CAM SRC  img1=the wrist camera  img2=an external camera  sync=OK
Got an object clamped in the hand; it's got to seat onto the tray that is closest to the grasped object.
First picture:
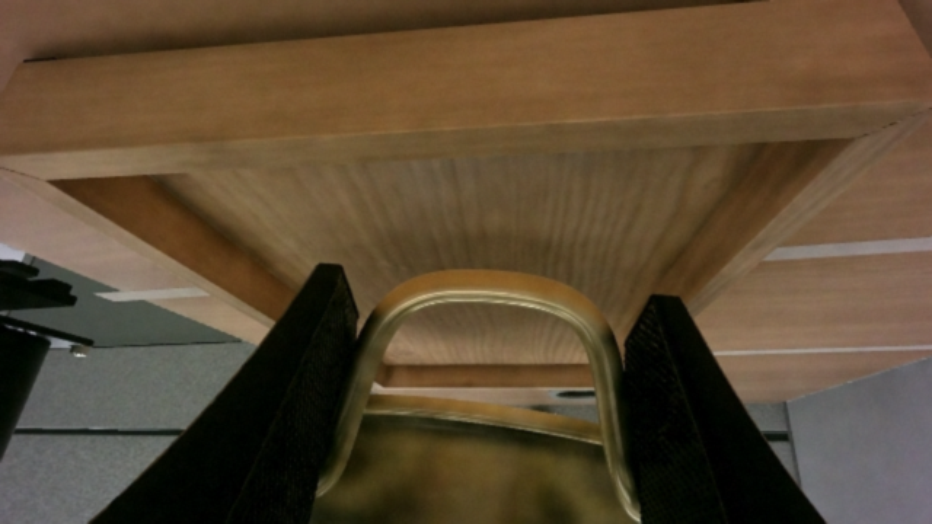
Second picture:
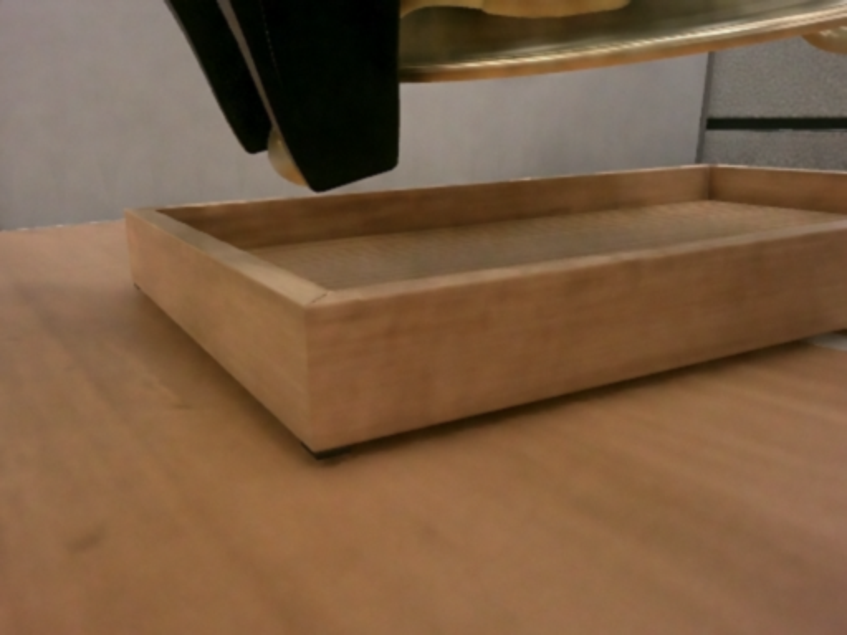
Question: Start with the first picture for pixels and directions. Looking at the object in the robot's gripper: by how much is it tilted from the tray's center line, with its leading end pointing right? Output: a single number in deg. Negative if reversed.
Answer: +5

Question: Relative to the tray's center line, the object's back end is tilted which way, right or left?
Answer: Left

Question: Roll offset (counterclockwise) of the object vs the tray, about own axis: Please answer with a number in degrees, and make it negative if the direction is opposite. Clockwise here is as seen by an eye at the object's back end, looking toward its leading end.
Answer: -8

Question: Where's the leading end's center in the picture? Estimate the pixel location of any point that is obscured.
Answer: (477, 405)

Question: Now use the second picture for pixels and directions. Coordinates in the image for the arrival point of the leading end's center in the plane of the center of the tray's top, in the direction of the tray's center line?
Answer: (611, 197)

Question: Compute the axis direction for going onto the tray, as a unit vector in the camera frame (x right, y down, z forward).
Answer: [0.03, 0.97, 0.25]

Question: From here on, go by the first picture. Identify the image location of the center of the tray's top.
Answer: (474, 340)

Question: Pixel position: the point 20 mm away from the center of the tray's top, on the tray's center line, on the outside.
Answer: (473, 389)

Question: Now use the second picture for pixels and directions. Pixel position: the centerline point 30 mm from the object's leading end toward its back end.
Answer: (608, 5)

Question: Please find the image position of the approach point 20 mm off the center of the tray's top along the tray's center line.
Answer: (612, 131)

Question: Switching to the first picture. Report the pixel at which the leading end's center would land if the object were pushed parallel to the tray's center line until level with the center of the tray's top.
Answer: (477, 341)

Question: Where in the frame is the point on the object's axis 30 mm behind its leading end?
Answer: (469, 488)

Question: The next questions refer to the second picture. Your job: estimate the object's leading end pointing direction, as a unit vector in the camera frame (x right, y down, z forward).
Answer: [0.14, 0.91, 0.39]

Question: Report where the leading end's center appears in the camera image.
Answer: (613, 111)

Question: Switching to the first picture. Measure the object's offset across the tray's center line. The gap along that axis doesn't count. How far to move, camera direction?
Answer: 1 mm toward the camera.

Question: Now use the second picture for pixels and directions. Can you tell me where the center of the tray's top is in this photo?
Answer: (609, 198)

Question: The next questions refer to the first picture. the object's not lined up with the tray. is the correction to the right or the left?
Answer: to the left

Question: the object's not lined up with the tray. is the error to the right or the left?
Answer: to the right

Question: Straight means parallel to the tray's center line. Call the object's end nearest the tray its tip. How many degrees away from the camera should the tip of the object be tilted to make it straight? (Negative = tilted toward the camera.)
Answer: -10°

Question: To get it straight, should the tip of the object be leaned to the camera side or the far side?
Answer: Lean it 10° to the camera side.

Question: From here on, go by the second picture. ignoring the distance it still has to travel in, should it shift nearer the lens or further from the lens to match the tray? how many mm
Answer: nearer the lens, 2 mm

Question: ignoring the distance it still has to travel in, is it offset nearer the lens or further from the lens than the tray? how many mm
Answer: further from the lens, 2 mm

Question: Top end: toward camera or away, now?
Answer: toward

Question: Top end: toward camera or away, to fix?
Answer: away
